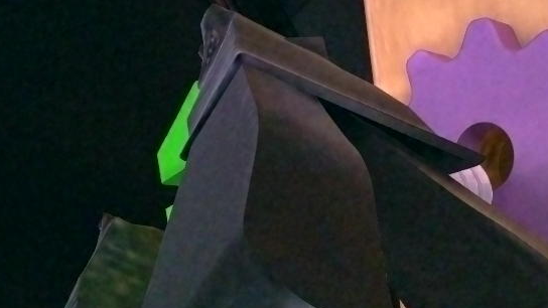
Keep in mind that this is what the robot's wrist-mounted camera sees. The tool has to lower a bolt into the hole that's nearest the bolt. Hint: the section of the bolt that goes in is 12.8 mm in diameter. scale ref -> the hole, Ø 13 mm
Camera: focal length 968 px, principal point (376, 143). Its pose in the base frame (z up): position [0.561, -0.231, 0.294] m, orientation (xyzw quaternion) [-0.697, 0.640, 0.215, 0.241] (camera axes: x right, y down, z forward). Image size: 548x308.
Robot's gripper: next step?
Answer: Swing the bolt's rear end 6° towards the camera, pivoting on its leading end. Shift the bolt 6 mm up in the image and 2 mm away from the camera. Then push it straight in.

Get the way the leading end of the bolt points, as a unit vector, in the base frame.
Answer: [-0.01, -0.11, -0.99]

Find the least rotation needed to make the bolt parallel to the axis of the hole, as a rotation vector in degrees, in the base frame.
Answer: [6, -1, 0]

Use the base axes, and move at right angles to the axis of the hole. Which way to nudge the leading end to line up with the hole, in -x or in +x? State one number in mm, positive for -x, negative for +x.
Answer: -6

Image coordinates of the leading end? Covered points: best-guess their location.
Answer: (473, 191)

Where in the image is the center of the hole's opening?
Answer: (482, 157)

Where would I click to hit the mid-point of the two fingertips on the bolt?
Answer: (183, 125)

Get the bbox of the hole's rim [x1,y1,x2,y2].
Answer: [453, 122, 513, 192]

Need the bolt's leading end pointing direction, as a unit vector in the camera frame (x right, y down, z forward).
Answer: [0.69, 0.08, 0.72]

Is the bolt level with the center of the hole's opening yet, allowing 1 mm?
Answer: no

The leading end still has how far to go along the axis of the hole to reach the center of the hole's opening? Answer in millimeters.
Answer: 5 mm

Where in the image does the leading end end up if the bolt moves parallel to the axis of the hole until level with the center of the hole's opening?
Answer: (487, 191)

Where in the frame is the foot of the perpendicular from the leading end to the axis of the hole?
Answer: (468, 155)
